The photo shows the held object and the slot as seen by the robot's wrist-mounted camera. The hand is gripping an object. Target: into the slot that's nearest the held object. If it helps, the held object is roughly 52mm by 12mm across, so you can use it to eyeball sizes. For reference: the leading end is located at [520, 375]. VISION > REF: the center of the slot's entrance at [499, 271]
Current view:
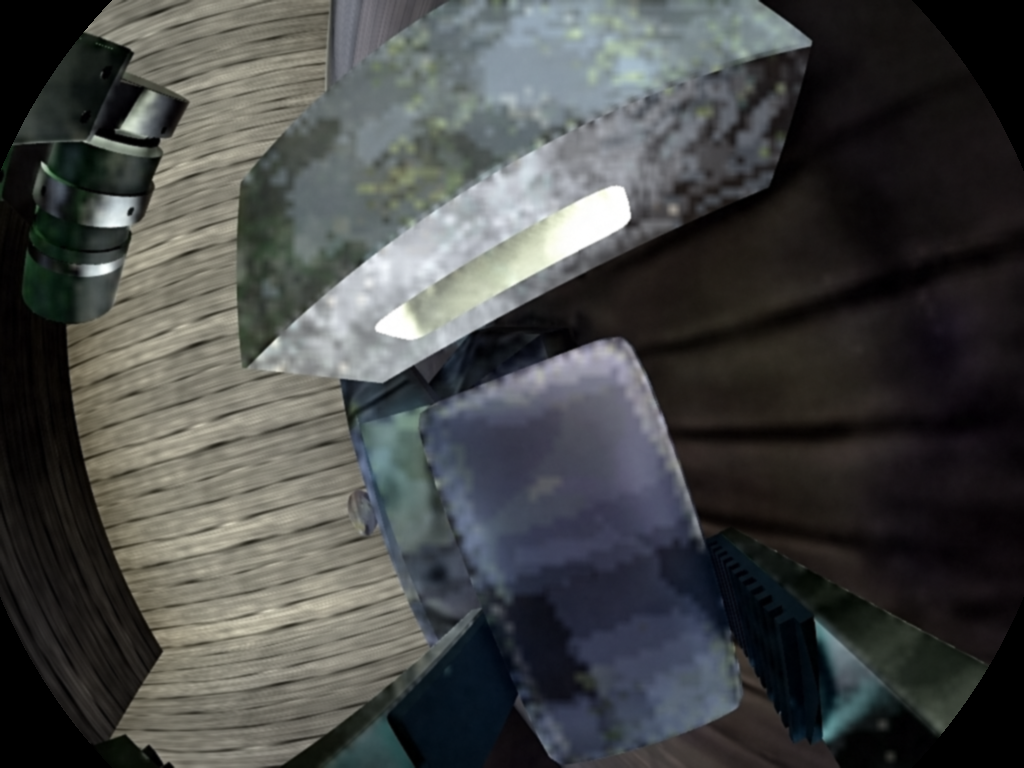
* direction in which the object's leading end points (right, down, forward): [-0.33, -0.92, 0.22]
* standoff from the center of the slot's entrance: 17.3 mm
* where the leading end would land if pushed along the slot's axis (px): [494, 310]
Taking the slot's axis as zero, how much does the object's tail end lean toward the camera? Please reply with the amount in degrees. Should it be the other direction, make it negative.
0
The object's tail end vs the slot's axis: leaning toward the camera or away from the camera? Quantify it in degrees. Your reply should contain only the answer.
0°
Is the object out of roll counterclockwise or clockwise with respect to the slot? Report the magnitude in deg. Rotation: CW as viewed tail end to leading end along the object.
clockwise, 15°
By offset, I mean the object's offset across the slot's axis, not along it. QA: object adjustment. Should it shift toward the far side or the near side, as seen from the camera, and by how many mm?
Near side, 17.3 mm
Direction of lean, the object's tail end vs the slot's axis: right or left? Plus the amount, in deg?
left, 1°
